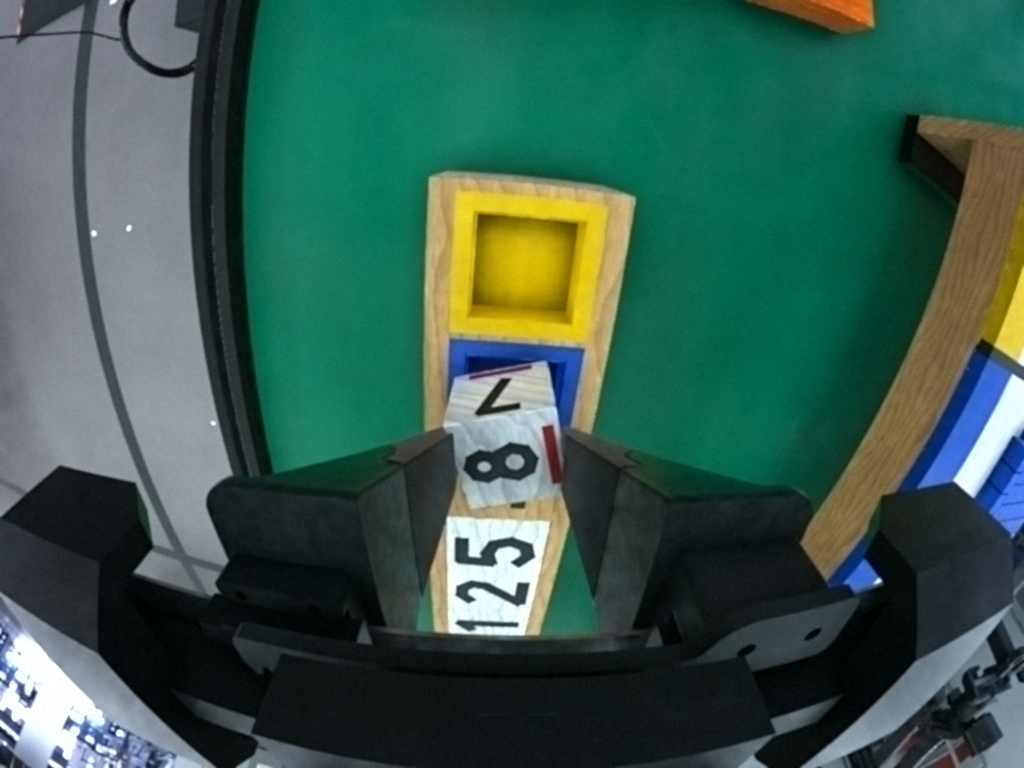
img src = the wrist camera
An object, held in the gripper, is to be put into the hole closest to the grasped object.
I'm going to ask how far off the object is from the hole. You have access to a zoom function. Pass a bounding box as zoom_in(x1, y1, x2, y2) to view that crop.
zoom_in(440, 320, 610, 490)
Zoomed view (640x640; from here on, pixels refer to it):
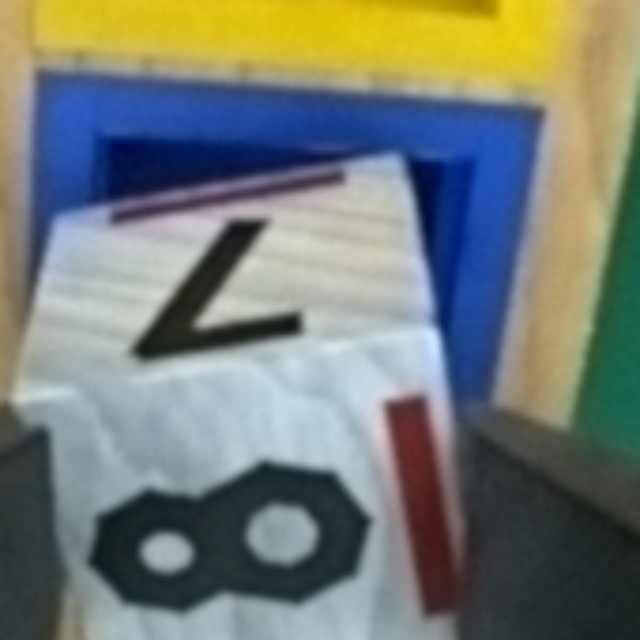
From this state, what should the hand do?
Tilt the object's rear end 3° further from the camera, pivoting on its leading end. Twist it 16° clockwise, as seen from its rear end. Shift the object 0.8 mm to the right. Then slide it straight in.
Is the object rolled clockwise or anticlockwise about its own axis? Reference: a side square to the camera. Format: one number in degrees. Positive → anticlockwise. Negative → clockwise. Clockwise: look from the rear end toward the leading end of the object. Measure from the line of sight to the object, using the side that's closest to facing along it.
11
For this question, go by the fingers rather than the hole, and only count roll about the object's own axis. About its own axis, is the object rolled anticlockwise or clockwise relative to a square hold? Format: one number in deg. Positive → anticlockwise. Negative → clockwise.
12
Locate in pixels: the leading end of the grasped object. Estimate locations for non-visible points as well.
(261, 334)
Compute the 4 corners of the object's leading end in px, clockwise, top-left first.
(54, 213), (402, 150), (453, 445), (135, 497)
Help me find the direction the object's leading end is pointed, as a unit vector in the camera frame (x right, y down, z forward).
[-0.01, -0.45, 0.89]
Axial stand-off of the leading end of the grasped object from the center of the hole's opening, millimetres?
4.8 mm
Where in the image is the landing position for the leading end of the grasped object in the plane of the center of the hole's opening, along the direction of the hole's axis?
(260, 305)
